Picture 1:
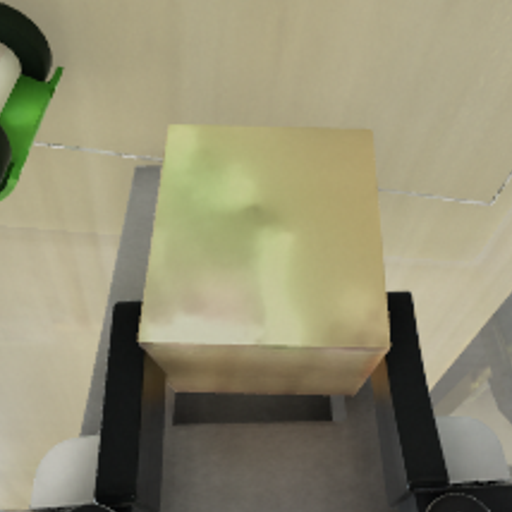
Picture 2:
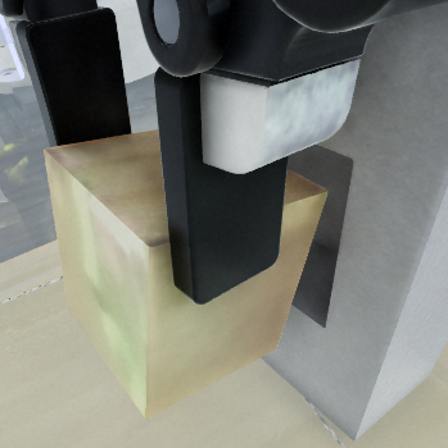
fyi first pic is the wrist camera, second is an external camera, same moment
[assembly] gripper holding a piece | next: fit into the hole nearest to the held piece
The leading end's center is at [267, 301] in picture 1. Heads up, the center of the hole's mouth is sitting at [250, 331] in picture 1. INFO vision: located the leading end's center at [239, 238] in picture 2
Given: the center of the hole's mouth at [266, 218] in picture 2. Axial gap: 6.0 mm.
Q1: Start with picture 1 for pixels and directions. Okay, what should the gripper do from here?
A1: Tilt the piece's back end 13.1° away from the camera, pivoting on its leading end. Roll it 2.6° counterclockwise, as seen from its back end. Shift the piece 4.8 mm left and 6.1 mm towards the camera. Then slide it straight in.
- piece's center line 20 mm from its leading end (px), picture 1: [267, 273]
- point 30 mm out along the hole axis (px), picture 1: [248, 267]
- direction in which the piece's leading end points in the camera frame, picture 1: [-0.01, 0.46, 0.89]
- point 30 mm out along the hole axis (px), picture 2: [179, 270]
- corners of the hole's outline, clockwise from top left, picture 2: [203, 100], [354, 159], [325, 329], [219, 251]
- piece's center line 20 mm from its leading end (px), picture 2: [184, 257]
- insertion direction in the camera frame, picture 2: [0.81, -0.50, 0.30]
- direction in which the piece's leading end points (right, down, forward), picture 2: [0.82, -0.34, 0.46]
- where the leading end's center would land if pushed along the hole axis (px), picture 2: [255, 229]
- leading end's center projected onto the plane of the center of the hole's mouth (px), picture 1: [267, 312]
